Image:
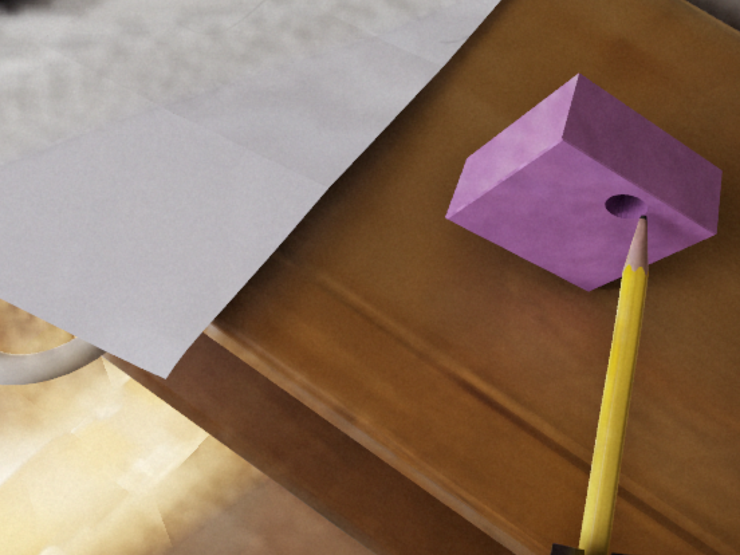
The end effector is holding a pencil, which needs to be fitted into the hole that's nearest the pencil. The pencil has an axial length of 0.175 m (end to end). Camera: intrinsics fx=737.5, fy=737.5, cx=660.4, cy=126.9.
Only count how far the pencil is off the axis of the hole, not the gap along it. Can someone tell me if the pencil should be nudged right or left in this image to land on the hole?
It should be nudged left.
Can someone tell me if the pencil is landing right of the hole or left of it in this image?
It's landing right of it.
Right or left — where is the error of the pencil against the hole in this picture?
Right
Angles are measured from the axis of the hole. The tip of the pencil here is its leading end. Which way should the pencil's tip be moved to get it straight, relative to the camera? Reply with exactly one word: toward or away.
away
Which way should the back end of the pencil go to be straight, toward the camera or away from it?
Toward the camera, by 13°.
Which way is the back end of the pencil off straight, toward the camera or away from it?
Away from the camera, by 13°.
